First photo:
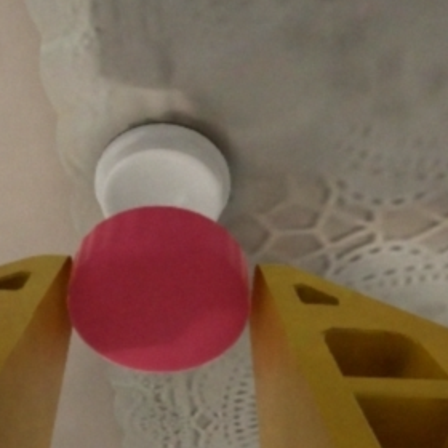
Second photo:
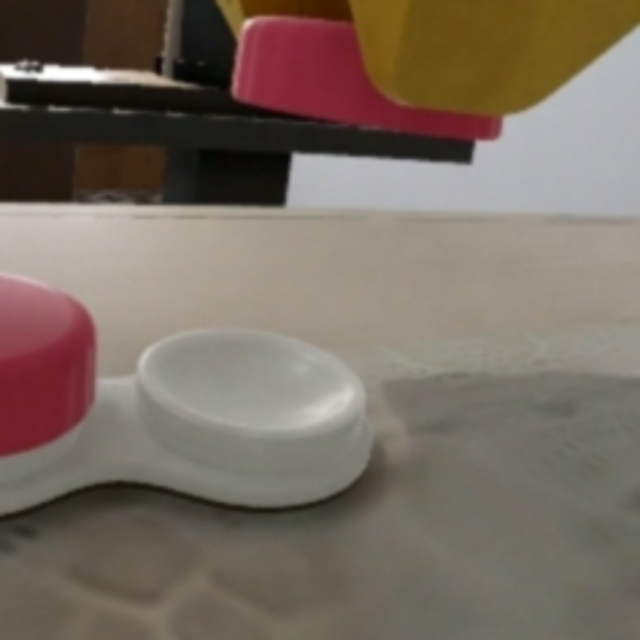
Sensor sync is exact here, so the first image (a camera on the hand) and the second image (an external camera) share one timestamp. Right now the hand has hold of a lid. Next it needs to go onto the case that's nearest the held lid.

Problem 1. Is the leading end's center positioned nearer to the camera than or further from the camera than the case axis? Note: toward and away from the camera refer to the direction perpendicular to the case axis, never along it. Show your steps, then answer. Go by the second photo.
The second photo: leading end at (366, 113), case at (253, 374)
The first photo: leading end at (160, 274), case at (161, 201)
Let g be the gap along the axis, d the offset away from the second photo's camera, and s the offset to the right in the second photo
s ≈ 7.8 mm
In the second photo it looks 28.0 mm out along the axis: 0.89 g + 0.45 d - 0.02 s = 28.0
In the first photo it looks 0.7 mm across the axis (right is positive): -0.93 d + 0.37 s = 0.7
Solving: g = 30.4 mm, d = 2.4 mm
=> further
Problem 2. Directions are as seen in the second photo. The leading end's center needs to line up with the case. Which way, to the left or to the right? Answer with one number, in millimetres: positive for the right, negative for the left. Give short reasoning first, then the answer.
Leading end at (366, 113), case at (253, 374)
Gap along the axis ≈ 30.3 mm
Pushed straight on, it lands at (321, 376)
Its miss has a component of 68.1 px to the right
Scale that way ≈ 8.7 px/mm
Offset = 68.1 / 8.7 = 7.8 mm
=> -7.8
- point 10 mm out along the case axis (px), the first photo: (159, 232)
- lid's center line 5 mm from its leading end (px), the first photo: (159, 297)
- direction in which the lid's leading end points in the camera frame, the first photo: [0.02, -0.47, 0.88]
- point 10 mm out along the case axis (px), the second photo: (265, 292)
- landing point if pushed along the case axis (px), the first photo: (166, 170)
